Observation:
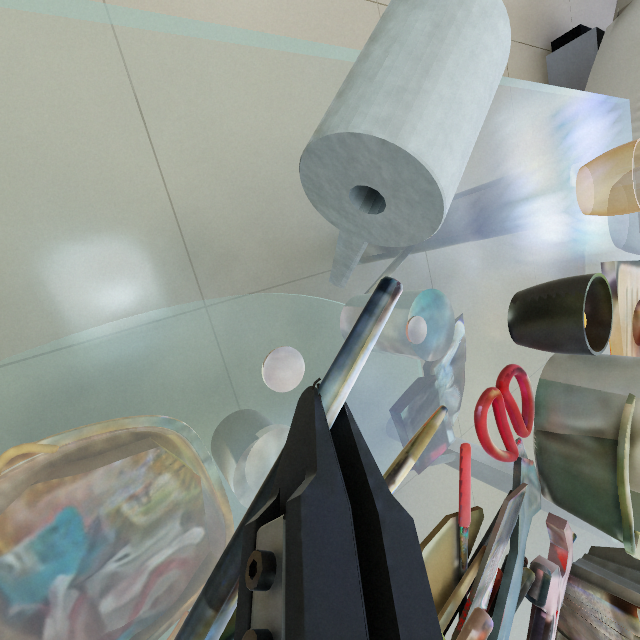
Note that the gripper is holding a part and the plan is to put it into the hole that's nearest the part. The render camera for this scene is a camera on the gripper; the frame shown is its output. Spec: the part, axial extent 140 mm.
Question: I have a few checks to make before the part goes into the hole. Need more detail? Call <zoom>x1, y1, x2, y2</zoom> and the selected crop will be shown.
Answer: <zoom>270, 130, 550, 410</zoom>
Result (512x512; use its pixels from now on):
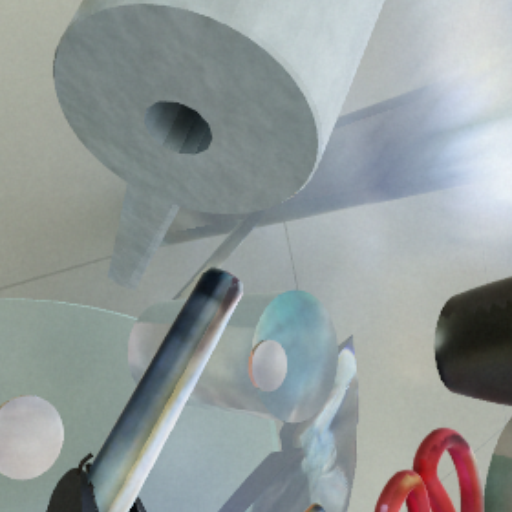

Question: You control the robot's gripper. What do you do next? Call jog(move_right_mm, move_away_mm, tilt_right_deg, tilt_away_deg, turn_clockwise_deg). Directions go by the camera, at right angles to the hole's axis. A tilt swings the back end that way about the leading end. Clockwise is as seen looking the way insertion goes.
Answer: jog(-16.5, -3.1, 4, -16, 0)
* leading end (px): (227, 272)
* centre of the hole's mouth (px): (177, 129)
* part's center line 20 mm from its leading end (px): (165, 385)
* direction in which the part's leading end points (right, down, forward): [0.48, -0.88, -0.04]
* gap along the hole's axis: 17.9 mm
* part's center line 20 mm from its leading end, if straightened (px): (178, 387)
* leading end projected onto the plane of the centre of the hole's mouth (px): (267, 180)
